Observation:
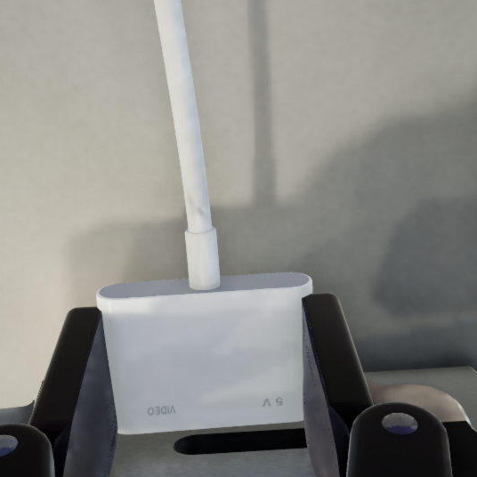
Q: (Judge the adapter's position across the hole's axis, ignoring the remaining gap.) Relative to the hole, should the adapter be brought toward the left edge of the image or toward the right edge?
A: It should be brought toward the right edge.
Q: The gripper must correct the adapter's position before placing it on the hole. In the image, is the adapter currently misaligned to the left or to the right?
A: To the left
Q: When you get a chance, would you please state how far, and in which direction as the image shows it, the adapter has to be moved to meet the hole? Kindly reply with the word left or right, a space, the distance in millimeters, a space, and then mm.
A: right 11.8 mm
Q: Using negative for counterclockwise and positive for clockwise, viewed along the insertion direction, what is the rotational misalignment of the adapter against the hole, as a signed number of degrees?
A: -4°
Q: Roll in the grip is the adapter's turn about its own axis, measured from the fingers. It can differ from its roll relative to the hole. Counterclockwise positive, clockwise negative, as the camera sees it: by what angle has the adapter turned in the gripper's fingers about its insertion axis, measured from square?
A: 3°
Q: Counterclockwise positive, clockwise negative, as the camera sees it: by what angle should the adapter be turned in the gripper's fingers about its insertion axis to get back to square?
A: -3°
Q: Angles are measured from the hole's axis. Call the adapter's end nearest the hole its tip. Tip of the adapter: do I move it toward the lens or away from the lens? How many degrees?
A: Toward the lens, 11°
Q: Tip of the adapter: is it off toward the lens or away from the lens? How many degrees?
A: Away from the lens, 11°
